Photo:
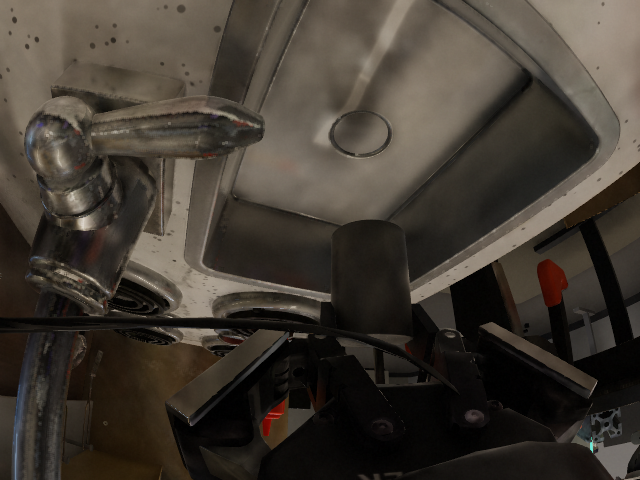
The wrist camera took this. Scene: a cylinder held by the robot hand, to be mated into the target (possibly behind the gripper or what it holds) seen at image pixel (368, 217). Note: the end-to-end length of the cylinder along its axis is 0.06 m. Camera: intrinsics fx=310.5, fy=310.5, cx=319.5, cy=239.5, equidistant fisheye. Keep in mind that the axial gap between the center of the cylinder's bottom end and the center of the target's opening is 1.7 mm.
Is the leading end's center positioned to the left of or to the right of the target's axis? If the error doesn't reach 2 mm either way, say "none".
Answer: none

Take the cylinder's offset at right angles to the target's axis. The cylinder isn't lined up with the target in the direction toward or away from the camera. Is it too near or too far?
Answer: Too far

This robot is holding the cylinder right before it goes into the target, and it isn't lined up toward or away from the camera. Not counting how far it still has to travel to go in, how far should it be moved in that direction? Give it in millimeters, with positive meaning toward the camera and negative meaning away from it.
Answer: +18.9 mm

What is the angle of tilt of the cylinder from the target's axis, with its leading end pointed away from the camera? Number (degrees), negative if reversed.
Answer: -3
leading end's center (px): [368, 238]
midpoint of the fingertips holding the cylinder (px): [369, 315]
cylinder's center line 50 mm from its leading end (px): [371, 322]
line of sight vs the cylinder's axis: 62°
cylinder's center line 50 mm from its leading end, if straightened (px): [372, 321]
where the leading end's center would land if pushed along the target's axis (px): [368, 236]
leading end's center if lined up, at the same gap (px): [369, 220]
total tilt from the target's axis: 4°
